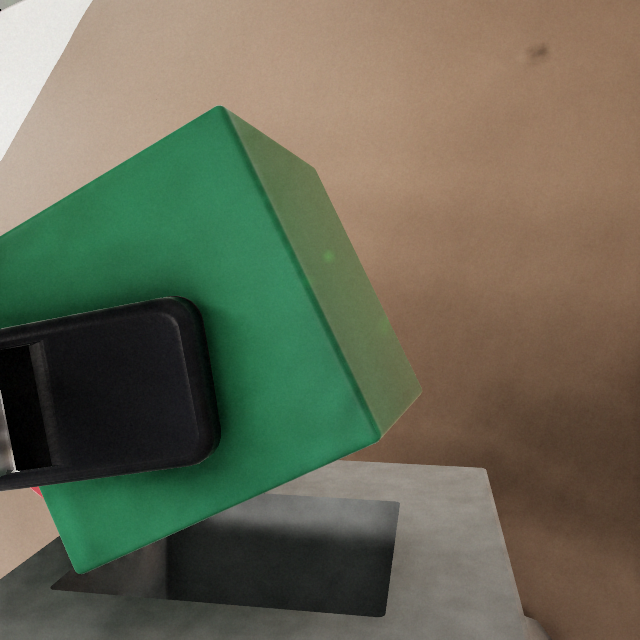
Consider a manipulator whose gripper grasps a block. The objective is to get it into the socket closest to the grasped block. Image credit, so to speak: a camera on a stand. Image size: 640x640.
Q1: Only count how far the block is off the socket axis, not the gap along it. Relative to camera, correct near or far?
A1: Far

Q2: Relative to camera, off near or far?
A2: Near

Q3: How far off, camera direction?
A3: 10.2 mm too close to the camera.

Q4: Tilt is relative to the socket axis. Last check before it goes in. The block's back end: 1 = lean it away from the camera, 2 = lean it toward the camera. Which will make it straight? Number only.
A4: 2

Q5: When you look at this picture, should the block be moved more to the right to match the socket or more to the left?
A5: left

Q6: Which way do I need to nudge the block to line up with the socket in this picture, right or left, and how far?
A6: Left, 3.9 mm

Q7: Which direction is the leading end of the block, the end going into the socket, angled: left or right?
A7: right
